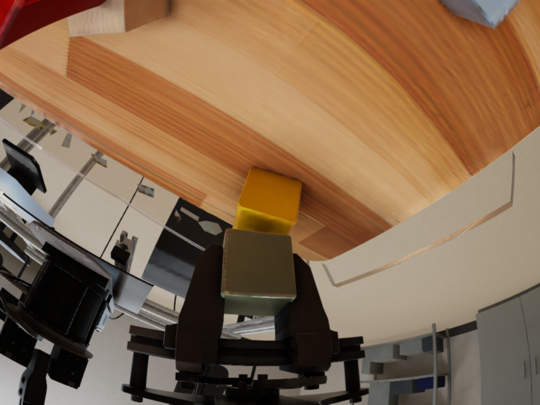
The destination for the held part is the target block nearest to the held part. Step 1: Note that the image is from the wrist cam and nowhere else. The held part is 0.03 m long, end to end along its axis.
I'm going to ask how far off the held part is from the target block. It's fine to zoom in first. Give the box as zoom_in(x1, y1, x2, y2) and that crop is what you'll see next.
zoom_in(160, 160, 320, 320)
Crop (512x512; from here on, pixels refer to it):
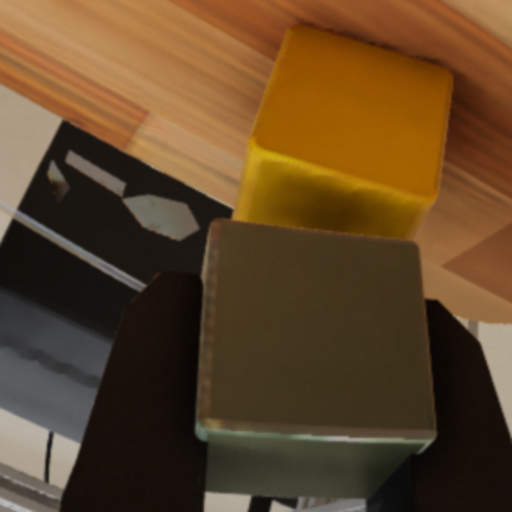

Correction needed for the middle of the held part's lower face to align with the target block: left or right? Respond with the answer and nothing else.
right

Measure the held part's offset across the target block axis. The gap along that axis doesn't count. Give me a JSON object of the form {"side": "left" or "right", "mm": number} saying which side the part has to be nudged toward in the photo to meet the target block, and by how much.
{"side": "right", "mm": 1.6}

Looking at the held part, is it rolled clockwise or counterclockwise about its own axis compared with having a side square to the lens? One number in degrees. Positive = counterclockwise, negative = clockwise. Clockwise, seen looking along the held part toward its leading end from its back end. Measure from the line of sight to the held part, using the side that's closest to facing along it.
-10

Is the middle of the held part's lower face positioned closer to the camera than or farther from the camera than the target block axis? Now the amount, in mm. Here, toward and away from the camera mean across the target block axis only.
0.4 mm closer

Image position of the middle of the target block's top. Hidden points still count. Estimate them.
[321, 230]

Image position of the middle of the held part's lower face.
[298, 278]

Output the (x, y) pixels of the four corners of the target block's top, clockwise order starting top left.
[247, 149], [434, 204], [381, 296], [225, 252]

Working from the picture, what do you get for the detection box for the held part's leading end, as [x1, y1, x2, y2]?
[194, 213, 421, 329]

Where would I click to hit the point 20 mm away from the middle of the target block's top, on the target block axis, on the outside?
[294, 342]

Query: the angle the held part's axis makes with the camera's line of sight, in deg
60

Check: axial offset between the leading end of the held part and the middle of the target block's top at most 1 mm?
no

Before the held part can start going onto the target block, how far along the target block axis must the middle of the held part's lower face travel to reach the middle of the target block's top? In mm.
9.7 mm

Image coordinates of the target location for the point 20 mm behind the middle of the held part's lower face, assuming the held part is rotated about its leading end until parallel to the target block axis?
[268, 398]

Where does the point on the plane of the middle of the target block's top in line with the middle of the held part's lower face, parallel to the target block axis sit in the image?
[311, 226]
